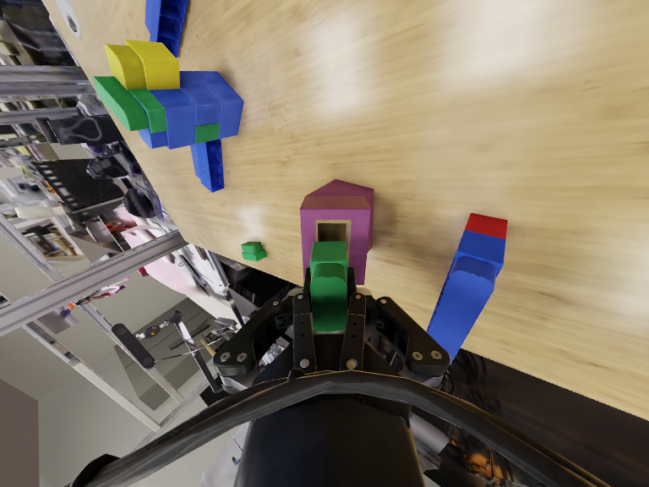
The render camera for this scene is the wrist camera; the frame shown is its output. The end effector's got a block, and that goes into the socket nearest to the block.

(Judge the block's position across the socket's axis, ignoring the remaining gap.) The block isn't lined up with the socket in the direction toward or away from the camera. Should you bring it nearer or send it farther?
Nearer
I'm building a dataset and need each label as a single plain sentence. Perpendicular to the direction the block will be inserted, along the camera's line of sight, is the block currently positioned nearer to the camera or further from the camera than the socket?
It is positioned further from the camera.
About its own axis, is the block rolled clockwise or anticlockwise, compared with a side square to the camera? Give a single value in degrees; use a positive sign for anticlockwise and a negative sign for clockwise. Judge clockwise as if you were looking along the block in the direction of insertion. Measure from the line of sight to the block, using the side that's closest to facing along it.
1.7
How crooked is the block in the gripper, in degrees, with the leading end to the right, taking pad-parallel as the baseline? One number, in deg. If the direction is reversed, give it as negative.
0.4
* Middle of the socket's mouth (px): [332, 251]
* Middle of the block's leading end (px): [329, 268]
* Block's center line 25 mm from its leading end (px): [329, 283]
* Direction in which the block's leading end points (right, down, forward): [0.03, -0.44, 0.90]
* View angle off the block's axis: 32.8 degrees
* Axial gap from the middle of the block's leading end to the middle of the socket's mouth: 16 mm
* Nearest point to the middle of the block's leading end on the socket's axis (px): [333, 258]
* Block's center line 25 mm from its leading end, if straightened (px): [329, 283]
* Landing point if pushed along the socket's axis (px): [329, 260]
